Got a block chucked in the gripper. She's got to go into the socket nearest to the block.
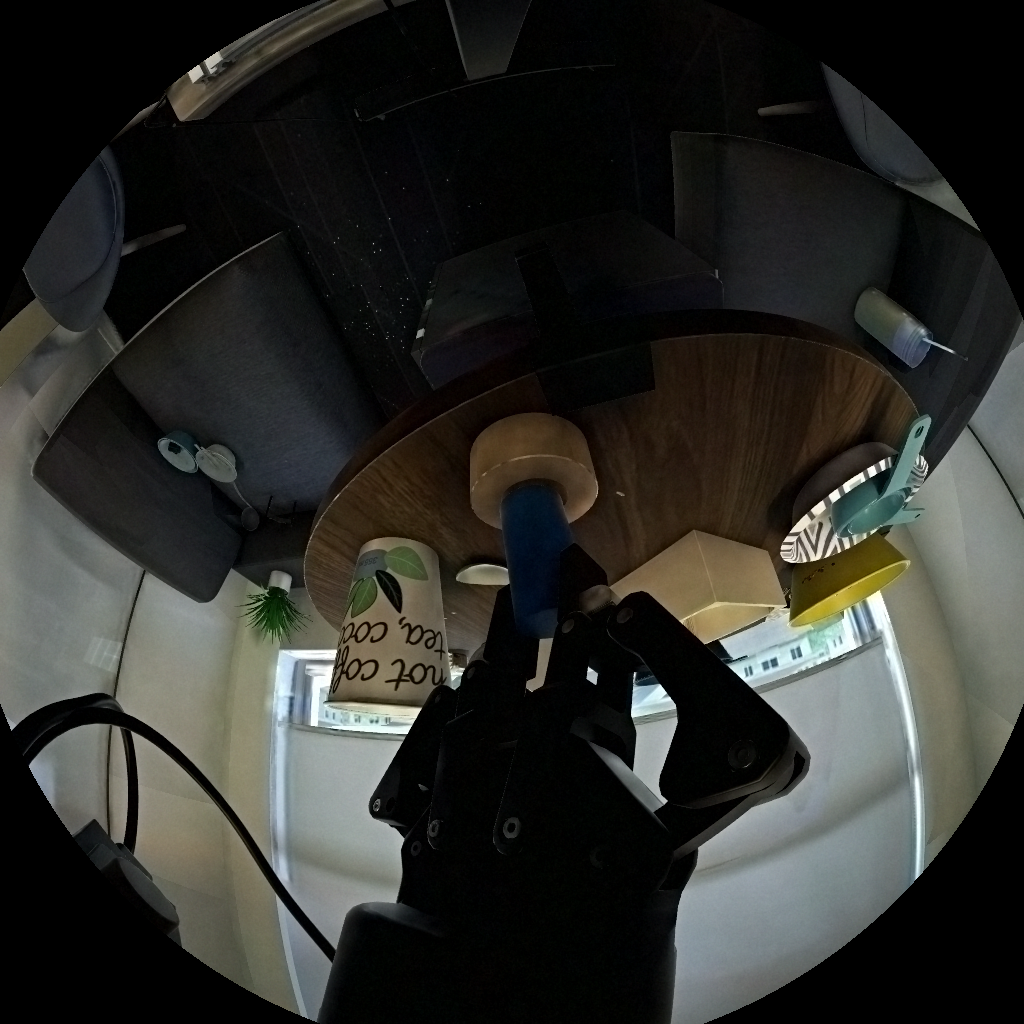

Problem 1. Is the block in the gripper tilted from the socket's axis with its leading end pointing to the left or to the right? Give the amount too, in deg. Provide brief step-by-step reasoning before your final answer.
Leading end at (530, 506)
50 mm back along its center line: (550, 602)
If it were straight, that would be at (542, 608)
The difference has a component of 9.1 px to the right
At about 2.53 px/mm, that's 9.1 / 2.53 = 3.6 mm
Its tail end leans asin(3.6 / 50) = 4° that way, so its leading end points to the left
=> 4 degrees left
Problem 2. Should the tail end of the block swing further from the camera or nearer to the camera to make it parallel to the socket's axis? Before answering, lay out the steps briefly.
If it were straight, the block would be seen about 55° from end-on
It's seen about 49° from end-on
Its tail end leans 55 - 49 = 6° nearer to the camera, so its leading end points further from the camera
=> Further
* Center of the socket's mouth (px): (534, 499)
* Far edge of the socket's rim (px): (536, 518)
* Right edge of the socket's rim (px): (568, 495)
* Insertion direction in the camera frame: [-0.06, -0.82, 0.56]
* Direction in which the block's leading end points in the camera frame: [-0.12, -0.75, 0.65]
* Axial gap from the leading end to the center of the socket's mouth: 3.8 mm
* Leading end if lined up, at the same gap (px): (535, 506)
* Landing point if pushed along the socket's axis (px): (530, 500)
